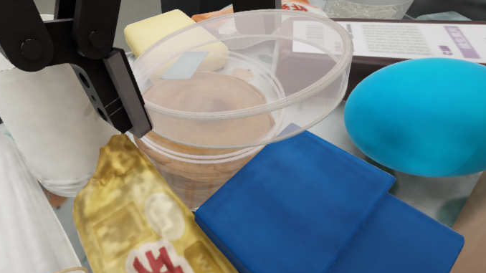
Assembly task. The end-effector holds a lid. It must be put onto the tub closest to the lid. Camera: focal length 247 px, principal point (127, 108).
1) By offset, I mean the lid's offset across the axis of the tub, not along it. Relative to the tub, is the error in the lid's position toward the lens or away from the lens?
Toward the lens

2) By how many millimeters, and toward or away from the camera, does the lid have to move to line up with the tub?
8.0 mm away from the camera.

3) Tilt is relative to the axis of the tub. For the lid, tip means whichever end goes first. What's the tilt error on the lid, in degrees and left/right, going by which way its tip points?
11° right

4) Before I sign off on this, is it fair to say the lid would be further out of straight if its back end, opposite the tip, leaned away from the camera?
Yes

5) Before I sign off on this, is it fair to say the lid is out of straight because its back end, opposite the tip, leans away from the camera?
Yes

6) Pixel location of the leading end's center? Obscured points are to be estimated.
(224, 80)

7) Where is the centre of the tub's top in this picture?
(198, 92)

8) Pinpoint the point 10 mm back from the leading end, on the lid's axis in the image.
(221, 60)

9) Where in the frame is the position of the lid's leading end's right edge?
(342, 65)

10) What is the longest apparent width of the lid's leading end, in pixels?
212

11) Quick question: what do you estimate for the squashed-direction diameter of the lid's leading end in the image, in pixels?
111

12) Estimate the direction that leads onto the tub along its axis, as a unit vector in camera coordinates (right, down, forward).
[0.19, 0.67, 0.72]

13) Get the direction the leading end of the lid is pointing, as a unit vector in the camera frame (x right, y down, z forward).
[0.33, 0.77, 0.55]

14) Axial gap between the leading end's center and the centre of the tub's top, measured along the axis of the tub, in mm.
15.9 mm

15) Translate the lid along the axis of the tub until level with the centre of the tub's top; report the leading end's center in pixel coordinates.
(221, 104)
